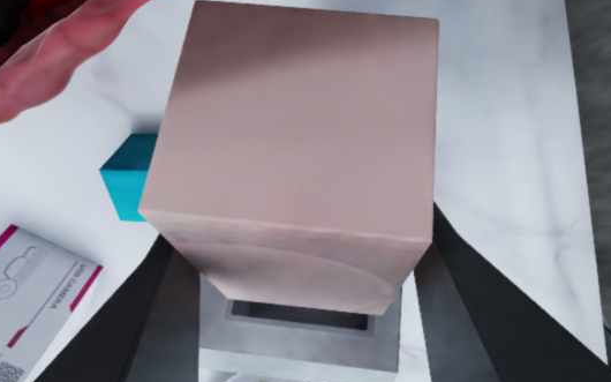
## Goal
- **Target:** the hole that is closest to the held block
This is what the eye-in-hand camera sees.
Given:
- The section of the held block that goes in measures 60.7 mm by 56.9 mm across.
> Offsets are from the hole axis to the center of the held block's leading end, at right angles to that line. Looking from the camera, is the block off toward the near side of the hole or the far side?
Near side
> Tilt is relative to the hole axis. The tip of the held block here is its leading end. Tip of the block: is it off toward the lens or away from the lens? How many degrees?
Away from the lens, 9°
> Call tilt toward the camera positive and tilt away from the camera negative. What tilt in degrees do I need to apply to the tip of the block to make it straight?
+9°
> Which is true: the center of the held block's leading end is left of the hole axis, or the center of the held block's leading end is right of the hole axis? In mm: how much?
4 mm right
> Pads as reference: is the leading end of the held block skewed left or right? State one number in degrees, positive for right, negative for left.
0
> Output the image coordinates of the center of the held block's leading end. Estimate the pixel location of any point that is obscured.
[312, 237]
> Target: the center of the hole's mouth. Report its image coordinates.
[307, 262]
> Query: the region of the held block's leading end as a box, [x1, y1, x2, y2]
[226, 167, 391, 316]
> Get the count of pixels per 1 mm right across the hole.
2.1
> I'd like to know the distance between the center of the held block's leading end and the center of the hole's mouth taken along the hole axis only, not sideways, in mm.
37
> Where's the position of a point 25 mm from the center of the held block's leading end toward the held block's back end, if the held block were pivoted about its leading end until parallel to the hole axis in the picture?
[308, 206]
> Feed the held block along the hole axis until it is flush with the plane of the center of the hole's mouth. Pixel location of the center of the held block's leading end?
[317, 271]
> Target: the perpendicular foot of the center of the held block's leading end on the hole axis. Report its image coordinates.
[301, 226]
